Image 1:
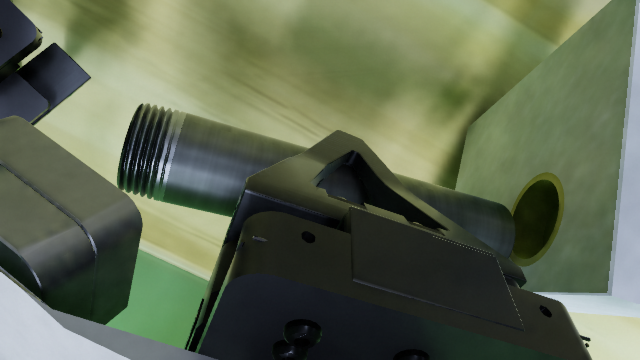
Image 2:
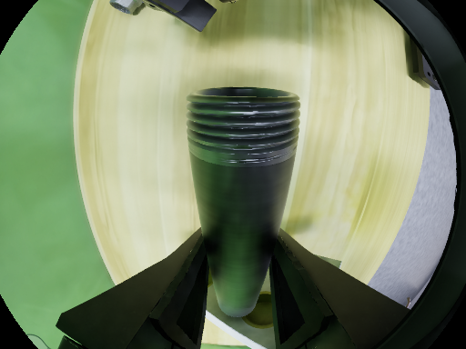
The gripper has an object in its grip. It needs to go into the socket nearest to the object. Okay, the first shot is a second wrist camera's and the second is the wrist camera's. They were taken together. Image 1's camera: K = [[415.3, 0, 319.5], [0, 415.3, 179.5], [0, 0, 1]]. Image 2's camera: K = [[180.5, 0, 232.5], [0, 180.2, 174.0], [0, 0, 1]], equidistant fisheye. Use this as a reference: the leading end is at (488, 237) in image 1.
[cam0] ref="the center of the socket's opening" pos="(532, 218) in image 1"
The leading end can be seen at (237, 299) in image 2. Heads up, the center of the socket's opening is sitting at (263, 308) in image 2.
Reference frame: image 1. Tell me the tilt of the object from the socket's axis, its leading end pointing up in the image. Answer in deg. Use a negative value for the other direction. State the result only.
2
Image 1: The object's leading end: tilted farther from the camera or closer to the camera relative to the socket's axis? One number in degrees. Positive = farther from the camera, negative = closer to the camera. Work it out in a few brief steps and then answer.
If it were straight, the object would be seen about 67° from end-on
It's seen about 50° from end-on
Its rear end leans 67 - 50 = 17° closer to the camera, so its leading end points farther from the camera
=> 17
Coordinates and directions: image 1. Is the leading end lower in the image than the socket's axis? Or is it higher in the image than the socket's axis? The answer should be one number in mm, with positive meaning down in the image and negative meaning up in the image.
12.8
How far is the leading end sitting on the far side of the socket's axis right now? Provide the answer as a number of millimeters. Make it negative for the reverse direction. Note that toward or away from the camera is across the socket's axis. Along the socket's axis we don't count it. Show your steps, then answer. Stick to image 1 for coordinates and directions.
Image 1: leading end at (488, 237), socket at (532, 218)
Image 2: leading end at (237, 299), socket at (263, 308)
Let g be the gap along the axis, d the offset away from image 1's camera, and s the offset downward in image 1
s ≈ 12.8 mm
In image 1 it looks 13.9 mm out along the axis: 0.89 g + 0.46 d - 0.02 s = 13.9
In image 2 it looks -21.3 mm across the axis (right is positive): -0.59 d - 0.81 s = -21.3
Solving: g = 6.3 mm, d = 18.5 mm
=> 18.5
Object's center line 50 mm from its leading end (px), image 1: (389, 212)
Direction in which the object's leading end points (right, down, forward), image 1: [0.92, 0.25, 0.29]
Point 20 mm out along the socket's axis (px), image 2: (262, 296)
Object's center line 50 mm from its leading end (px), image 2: (238, 276)
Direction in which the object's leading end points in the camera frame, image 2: [0.00, 0.85, 0.53]
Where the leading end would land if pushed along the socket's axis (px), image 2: (238, 303)
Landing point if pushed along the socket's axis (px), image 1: (502, 241)
